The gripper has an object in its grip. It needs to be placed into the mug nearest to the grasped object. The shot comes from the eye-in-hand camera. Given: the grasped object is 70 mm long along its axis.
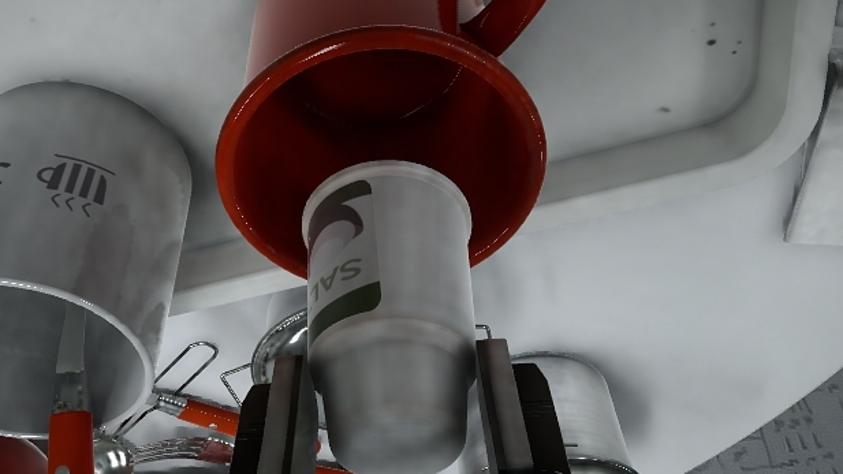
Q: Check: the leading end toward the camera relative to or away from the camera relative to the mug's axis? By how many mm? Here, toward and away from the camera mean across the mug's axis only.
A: 3.6 mm away
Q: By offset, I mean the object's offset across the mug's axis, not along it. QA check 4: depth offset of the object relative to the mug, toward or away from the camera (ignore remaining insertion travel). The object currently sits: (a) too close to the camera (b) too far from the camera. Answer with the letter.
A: b
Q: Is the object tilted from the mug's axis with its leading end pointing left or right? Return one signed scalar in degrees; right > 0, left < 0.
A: +2
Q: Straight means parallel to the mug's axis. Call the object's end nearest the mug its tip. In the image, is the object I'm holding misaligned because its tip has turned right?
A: Yes
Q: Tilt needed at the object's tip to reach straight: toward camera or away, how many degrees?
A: Away, 2°
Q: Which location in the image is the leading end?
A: (386, 223)
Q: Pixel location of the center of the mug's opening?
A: (383, 183)
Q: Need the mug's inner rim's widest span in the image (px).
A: 297
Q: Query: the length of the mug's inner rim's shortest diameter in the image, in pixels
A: 235
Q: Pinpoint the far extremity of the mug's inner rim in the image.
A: (392, 285)
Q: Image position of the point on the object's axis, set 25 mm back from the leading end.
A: (390, 294)
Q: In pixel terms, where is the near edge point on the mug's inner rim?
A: (370, 49)
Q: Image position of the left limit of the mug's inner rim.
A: (235, 197)
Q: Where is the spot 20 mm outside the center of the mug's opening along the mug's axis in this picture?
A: (387, 232)
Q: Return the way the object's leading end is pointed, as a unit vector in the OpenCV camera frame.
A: [-0.04, -0.74, 0.67]
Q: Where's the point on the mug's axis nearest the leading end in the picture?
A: (385, 213)
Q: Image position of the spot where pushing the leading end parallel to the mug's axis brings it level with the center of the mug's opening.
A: (384, 193)
